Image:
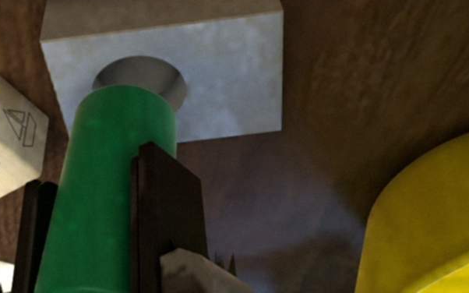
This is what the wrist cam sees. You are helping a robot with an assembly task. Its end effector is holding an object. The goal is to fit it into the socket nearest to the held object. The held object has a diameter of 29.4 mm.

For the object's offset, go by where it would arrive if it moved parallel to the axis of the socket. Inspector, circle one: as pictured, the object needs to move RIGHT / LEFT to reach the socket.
Right

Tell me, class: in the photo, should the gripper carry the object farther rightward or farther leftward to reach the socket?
It should carry it farther rightward.

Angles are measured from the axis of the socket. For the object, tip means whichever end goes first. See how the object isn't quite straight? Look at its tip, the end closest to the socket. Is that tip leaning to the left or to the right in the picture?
Right

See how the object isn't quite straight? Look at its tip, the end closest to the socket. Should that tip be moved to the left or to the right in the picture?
Left

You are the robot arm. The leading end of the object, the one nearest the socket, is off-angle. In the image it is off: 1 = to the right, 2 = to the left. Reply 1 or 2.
1

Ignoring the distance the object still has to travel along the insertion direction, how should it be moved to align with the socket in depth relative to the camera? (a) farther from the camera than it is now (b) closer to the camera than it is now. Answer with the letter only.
a

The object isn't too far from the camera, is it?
No, it isn't.

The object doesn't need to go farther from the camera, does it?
Yes, it does.
